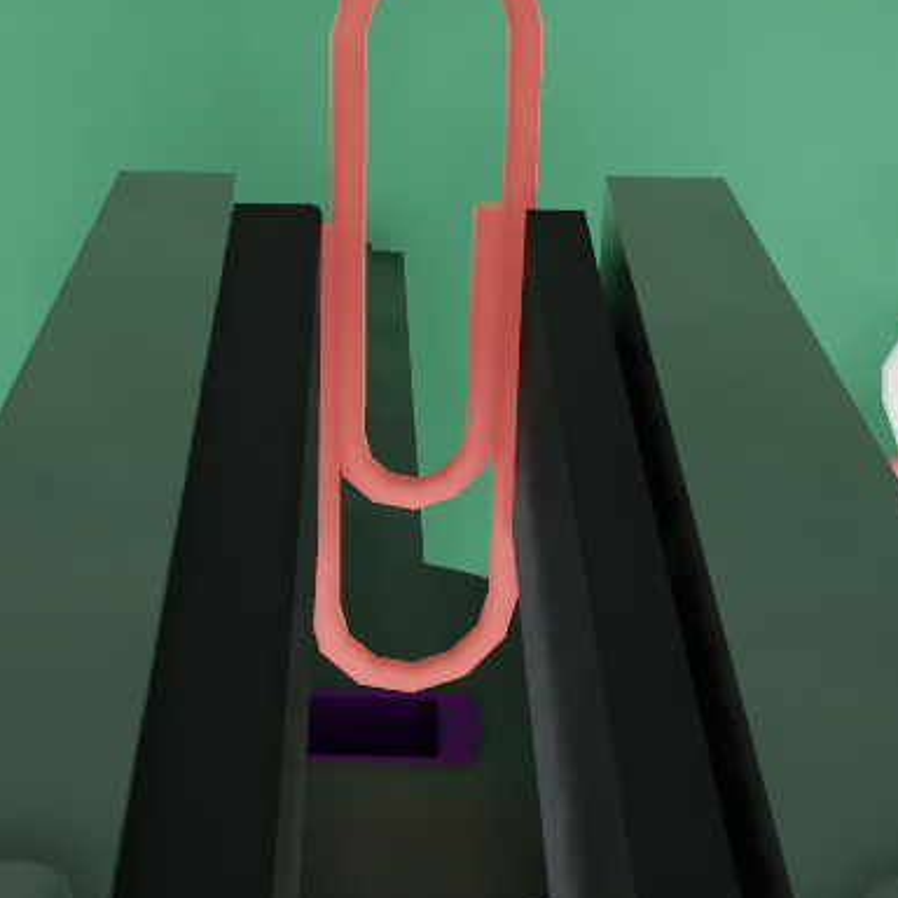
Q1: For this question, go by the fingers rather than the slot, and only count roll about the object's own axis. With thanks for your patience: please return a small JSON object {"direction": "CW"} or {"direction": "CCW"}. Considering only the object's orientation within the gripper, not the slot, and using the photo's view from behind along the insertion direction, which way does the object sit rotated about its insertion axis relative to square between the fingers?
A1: {"direction": "CCW"}
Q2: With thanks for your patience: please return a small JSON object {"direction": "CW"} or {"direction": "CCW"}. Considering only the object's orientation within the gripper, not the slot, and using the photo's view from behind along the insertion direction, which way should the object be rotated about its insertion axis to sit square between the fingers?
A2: {"direction": "CW"}
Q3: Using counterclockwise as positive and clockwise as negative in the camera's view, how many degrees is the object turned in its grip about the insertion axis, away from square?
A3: +14°
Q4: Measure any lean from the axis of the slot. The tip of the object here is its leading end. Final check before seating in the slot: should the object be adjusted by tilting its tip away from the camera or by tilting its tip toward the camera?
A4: It should be adjusted by tilting its tip 6° away from the camera.
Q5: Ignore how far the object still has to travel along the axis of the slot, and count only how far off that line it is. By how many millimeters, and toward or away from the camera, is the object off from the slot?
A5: 3 mm toward the camera.
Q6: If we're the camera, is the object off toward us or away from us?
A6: toward us
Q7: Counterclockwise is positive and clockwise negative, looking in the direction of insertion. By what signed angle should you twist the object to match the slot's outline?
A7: -15°
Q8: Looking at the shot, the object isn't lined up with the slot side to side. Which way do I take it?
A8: Left
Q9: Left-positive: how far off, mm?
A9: -4 mm
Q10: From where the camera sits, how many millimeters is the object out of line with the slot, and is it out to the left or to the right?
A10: 4 mm, to the right
